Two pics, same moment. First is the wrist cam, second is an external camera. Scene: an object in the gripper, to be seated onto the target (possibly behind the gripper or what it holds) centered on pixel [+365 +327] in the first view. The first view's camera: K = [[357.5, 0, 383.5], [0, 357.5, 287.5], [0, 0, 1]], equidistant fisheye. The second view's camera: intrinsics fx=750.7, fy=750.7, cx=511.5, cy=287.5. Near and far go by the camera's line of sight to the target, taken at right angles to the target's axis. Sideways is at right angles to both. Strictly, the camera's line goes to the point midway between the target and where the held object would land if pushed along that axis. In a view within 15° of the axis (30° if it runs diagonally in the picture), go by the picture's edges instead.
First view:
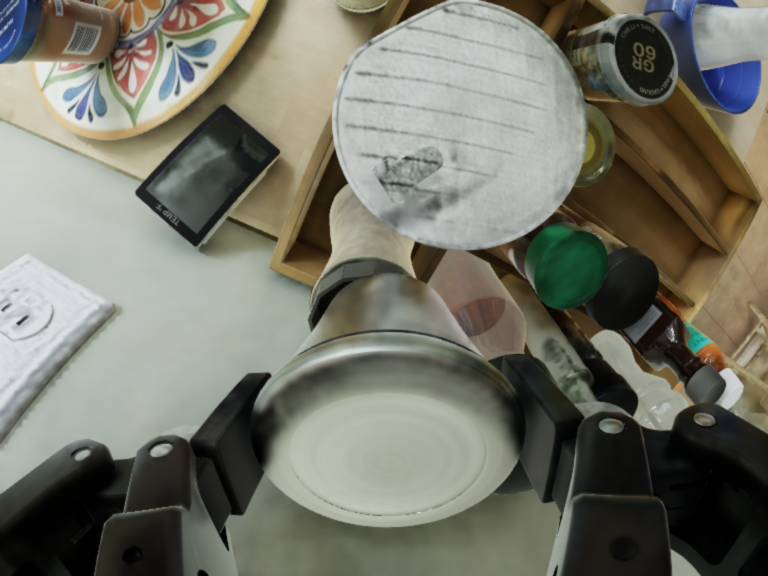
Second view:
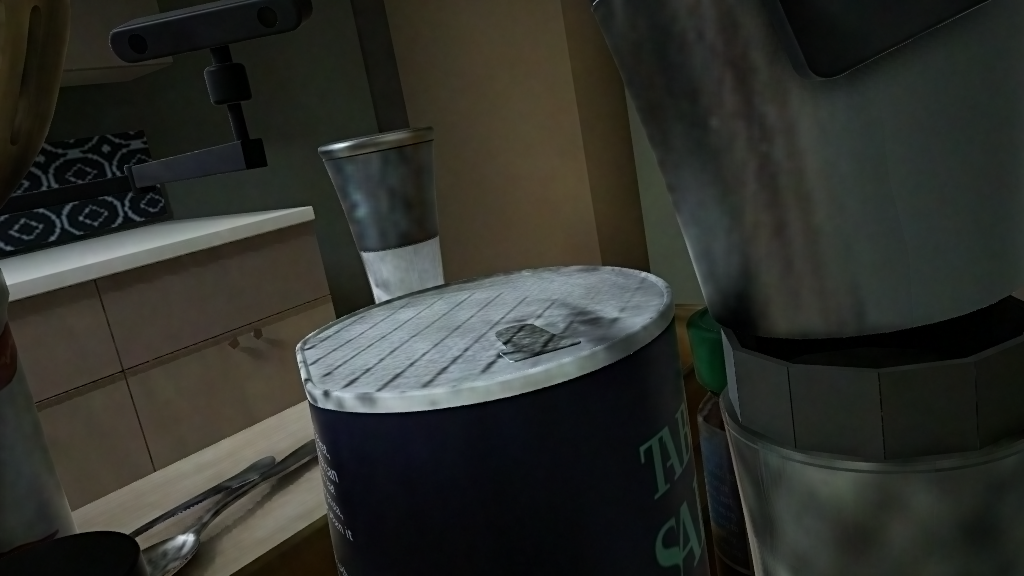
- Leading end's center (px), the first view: [387, 333]
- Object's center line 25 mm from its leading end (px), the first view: [387, 374]
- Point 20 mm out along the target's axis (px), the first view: [363, 361]
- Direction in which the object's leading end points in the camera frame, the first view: [0.01, -0.39, 0.92]
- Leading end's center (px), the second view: [857, 283]
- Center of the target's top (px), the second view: [868, 318]
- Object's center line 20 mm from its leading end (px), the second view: [836, 163]
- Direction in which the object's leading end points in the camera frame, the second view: [0.26, 0.94, 0.21]
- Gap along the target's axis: 3.4 mm
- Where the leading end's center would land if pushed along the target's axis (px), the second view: [859, 303]
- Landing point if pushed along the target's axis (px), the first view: [387, 328]

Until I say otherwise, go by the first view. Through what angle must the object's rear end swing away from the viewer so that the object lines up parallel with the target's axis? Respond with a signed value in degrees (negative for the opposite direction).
5

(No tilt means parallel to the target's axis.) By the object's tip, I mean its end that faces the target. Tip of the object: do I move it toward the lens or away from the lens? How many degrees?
Toward the lens, 5°

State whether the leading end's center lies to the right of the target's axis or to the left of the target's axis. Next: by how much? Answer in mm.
8.1 mm right

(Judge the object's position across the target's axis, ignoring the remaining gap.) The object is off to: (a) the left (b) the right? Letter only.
b

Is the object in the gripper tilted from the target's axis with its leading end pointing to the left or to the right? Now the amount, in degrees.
1° right

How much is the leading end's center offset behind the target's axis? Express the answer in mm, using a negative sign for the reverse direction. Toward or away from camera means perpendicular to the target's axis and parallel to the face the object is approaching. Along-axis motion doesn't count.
0.1
